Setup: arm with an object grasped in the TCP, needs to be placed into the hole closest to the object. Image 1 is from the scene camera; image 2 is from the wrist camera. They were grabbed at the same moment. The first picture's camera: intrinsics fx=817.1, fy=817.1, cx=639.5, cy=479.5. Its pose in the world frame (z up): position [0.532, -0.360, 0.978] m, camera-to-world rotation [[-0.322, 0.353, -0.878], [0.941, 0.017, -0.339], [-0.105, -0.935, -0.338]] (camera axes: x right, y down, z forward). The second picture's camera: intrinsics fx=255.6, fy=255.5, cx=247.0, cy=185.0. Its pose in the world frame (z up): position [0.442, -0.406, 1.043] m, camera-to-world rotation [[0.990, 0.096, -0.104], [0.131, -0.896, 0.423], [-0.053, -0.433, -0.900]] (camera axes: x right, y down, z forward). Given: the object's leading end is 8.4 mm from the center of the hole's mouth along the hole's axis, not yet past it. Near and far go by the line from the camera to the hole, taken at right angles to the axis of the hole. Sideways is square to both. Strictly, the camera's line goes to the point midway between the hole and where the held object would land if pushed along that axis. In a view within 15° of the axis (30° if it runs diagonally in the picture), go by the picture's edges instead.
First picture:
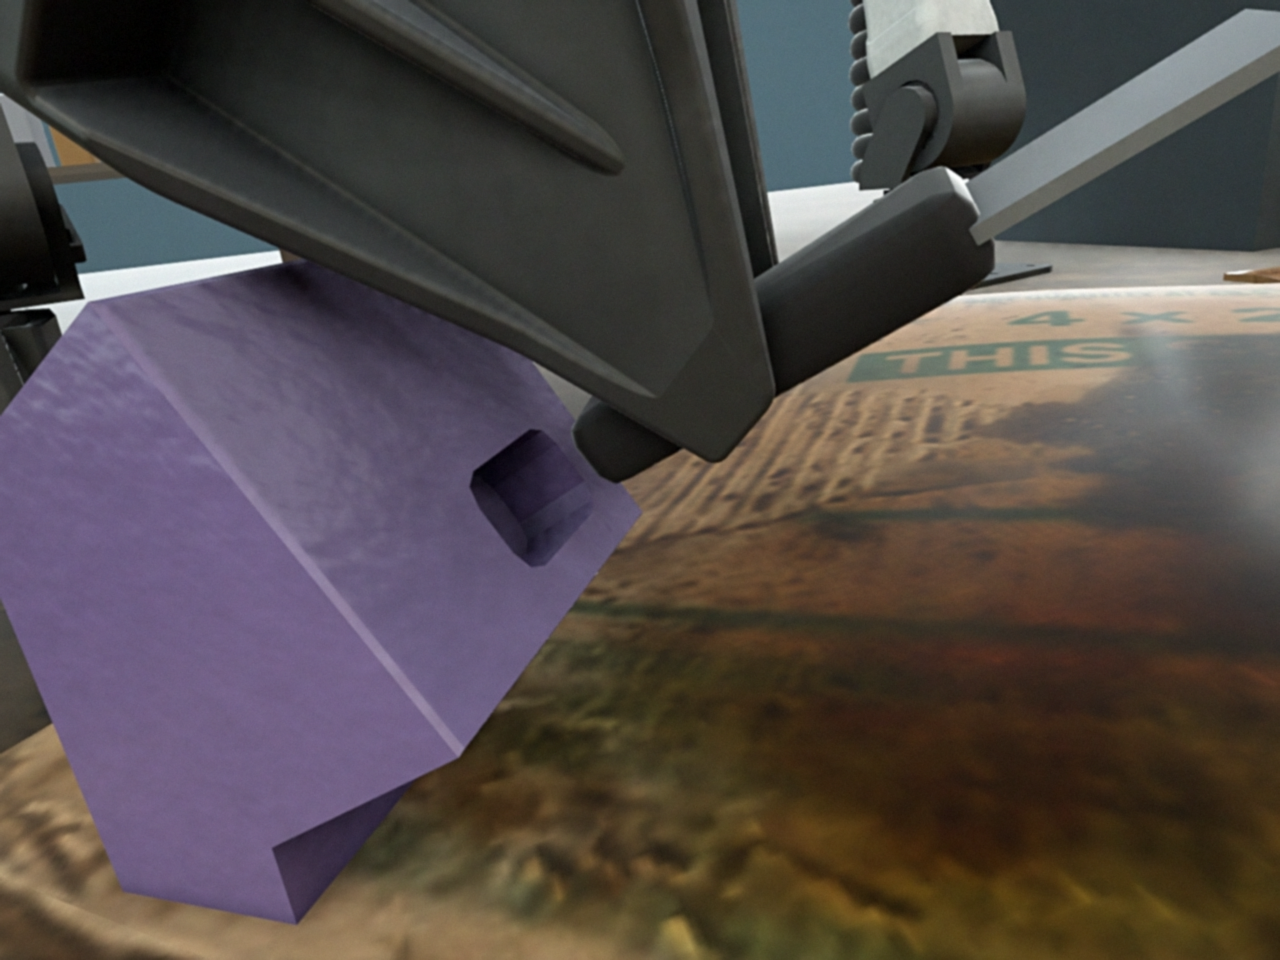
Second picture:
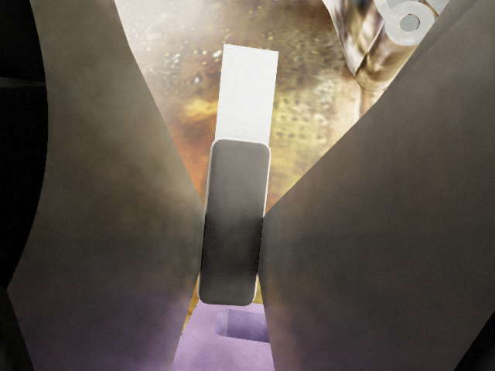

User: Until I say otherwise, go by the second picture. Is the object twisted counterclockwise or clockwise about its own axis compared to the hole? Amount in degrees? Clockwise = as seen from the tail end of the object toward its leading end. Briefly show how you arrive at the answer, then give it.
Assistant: Across its leading end, its midline runs from [199, 299] to [250, 302]
Matched to the hole, that would run from [200, 297] to [251, 304]
So it's rolled about 10° counterclockwise
Answer: 10 degrees counterclockwise

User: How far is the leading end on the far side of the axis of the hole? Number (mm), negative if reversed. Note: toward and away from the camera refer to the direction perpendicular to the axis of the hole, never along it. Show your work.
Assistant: The second picture: leading end at [225, 300], hole at [249, 324]
The first picture: leading end at [599, 436], hole at [537, 493]
Let g be the gap along the axis, d the offset away from the second picture's camera, and s the offset to the right in the second picture
s ≈ -9.0 mm
In the second picture it looks 6.5 mm out along the axis: 0.83 g + 0.56 d + 0.03 s = 6.5
In the first picture it looks -1.9 mm across the axis (down is positive): 0.99 d + 0.17 s = -1.9
Solving: g = 8.4 mm, d = -0.4 mm
Answer: -0.4

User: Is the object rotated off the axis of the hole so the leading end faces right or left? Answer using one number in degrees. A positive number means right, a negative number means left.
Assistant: -1

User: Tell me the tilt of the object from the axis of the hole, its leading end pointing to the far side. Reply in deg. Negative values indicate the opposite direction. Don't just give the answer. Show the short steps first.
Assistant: If it were straight, the object would be seen about 60° from end-on
It's seen about 62° from end-on
Its tail end leans 62 - 60 = 2° to the far side, so its leading end points to the near side
Answer: -2
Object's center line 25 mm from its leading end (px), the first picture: [744, 348]
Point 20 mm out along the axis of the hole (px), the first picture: [645, 420]
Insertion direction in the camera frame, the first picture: [-0.75, 0.47, 0.46]
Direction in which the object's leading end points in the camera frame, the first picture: [-0.77, 0.43, 0.47]
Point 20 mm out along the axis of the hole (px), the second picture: [254, 270]
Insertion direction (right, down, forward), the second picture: [-0.08, 0.99, 0.10]
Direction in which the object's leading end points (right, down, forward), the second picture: [-0.10, 0.99, 0.06]
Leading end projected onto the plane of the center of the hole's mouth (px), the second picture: [223, 323]
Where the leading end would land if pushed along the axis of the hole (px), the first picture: [557, 464]

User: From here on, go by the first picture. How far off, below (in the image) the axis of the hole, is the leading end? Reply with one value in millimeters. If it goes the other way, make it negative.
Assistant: -1.8
